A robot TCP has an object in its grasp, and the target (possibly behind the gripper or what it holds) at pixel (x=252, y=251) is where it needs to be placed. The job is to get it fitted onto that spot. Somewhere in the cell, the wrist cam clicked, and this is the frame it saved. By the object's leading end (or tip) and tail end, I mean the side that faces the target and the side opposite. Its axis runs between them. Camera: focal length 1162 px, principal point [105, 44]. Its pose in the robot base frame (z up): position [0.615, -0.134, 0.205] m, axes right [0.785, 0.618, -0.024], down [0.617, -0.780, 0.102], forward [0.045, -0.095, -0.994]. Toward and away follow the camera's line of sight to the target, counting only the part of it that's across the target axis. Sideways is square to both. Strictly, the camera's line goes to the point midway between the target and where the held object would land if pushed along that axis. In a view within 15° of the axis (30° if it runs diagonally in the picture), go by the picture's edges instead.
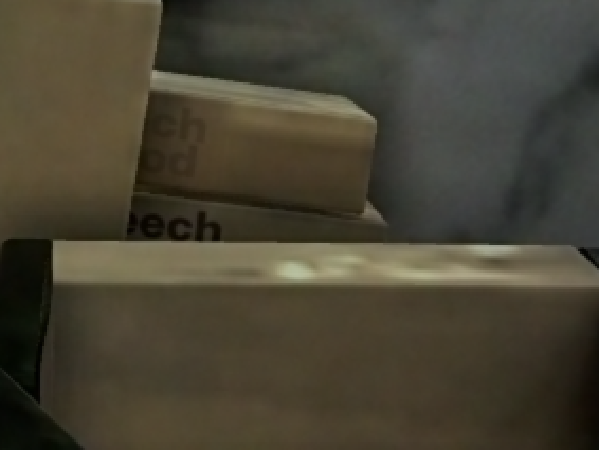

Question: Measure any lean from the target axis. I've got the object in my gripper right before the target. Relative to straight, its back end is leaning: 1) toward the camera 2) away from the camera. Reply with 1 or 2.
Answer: 2

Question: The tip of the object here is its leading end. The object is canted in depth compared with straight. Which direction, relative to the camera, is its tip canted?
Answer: Toward the camera
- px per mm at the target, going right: 6.3

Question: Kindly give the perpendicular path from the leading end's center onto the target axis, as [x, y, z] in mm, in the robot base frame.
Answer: [-5.9, 1.1, 0.0]
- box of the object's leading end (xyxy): [27, 238, 572, 413]

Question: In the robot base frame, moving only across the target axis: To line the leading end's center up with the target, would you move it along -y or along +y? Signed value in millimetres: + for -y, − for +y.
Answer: -1.1
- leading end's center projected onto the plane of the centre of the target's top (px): [277, 279]

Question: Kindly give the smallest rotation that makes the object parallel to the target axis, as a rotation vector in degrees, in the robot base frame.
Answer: [-2, -4, 0]
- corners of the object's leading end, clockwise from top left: [27, 238], [572, 243], [557, 413], [27, 409]
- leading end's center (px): [297, 327]

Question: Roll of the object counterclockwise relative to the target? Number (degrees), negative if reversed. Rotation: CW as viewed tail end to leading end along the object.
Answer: +6

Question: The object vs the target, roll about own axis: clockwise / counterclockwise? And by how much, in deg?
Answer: counterclockwise, 6°
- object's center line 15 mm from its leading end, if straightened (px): [313, 368]
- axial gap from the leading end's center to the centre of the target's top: 21.9 mm
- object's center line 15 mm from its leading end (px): [317, 376]

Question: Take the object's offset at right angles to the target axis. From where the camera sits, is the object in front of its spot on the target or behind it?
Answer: behind

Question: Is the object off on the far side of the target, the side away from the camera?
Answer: Yes
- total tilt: 4°
